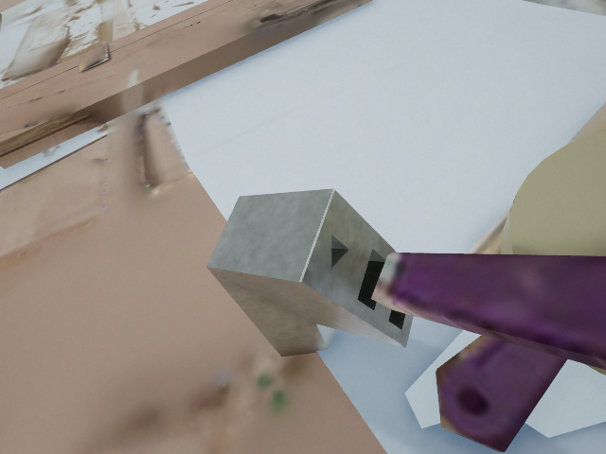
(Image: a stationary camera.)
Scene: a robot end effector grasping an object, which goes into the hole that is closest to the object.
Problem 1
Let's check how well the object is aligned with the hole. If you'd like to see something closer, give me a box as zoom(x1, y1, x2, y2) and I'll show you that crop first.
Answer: zoom(246, 94, 606, 454)
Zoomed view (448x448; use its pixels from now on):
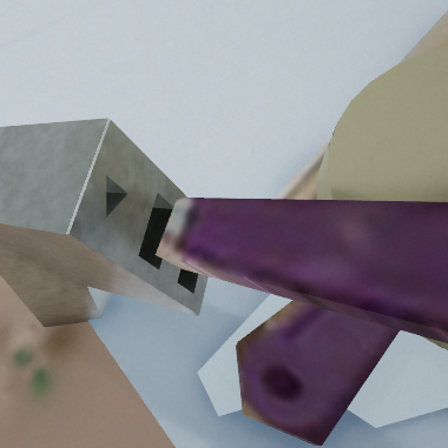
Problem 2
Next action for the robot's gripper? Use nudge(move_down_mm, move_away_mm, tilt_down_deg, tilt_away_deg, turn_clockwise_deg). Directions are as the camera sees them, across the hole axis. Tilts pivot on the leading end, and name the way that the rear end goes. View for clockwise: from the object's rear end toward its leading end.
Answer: nudge(0.2, 1.6, -1, 13, 2)
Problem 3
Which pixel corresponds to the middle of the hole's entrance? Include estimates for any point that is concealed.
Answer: [158, 231]
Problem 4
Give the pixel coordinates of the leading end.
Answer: [178, 233]
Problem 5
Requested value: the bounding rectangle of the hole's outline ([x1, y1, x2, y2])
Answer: [138, 192, 176, 270]
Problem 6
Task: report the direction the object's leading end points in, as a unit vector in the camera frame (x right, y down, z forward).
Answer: [-0.56, 0.01, 0.83]
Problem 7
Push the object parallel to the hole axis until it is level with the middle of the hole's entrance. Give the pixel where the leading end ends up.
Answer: [154, 230]
